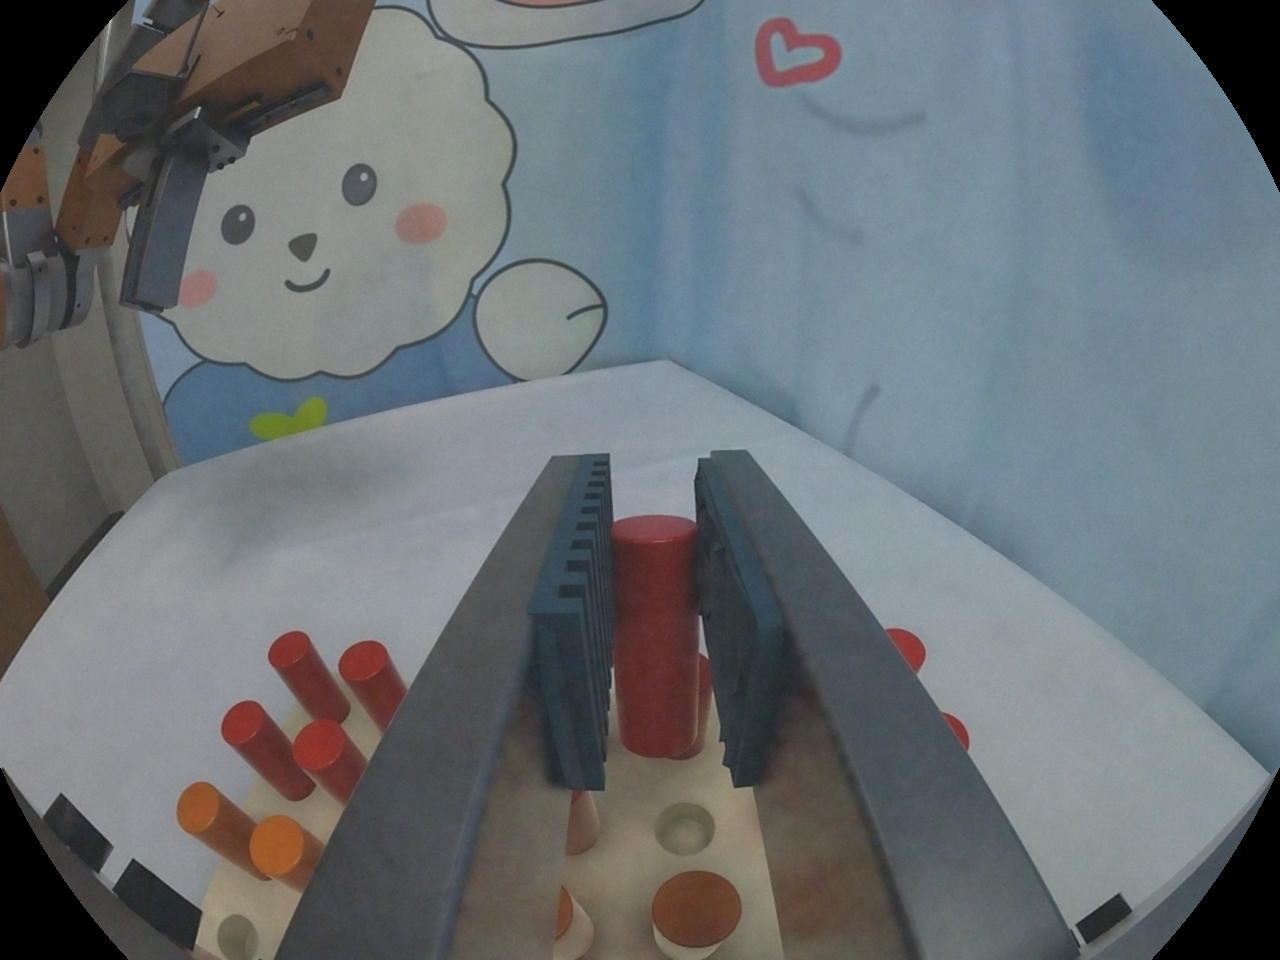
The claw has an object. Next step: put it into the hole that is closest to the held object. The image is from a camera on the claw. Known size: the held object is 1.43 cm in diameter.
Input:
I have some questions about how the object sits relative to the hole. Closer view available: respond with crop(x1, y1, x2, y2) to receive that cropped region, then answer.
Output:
crop(450, 400, 910, 860)
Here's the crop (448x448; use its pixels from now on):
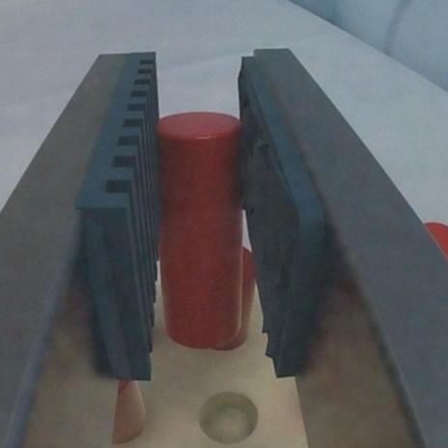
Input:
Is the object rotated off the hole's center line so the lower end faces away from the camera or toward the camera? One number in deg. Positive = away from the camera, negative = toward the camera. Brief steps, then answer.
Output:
Lower end at [202, 325]
30 mm back along its center line: [198, 183]
If it were straight, that would be at [199, 217]
The difference has a component of 41.2 px away from the camera
At about 4.48 px/mm, that's 41.2 / 4.48 = 9.2 mm
Its top leans asin(9.2 / 30) = 18° that way, so its lower end points toward the camera
Final answer: -18
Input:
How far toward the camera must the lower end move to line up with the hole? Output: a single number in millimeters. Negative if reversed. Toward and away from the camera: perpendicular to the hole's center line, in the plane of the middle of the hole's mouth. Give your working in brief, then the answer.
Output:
Lower end at [202, 325], hole at [228, 416]
Gap along the axis ≈ 34.4 mm
Pushed straight in, it lands at [204, 393]
Its miss has a component of 22.6 px away from the camera
Scale that way ≈ 3.59 px/mm
Offset = 22.6 / 3.59 = 6.3 mm
Final answer: 6.3
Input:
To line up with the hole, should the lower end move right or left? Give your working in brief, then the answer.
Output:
Lower end at [202, 325], hole at [228, 416]
Gap along the axis ≈ 34.4 mm
Pushed straight in, it lands at [204, 393]
Its miss has a component of 25.0 px left
Scale that way ≈ 4.18 px/mm
Offset = 25.0 / 4.18 = 6.0 mm
Final answer: right
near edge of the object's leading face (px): [200, 350]
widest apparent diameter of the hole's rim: 59 px
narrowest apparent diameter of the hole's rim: 51 px
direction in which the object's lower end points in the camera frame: [0.03, 0.98, 0.19]
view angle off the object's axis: 49°
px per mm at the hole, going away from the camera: 3.7
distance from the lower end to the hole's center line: 8.7 mm
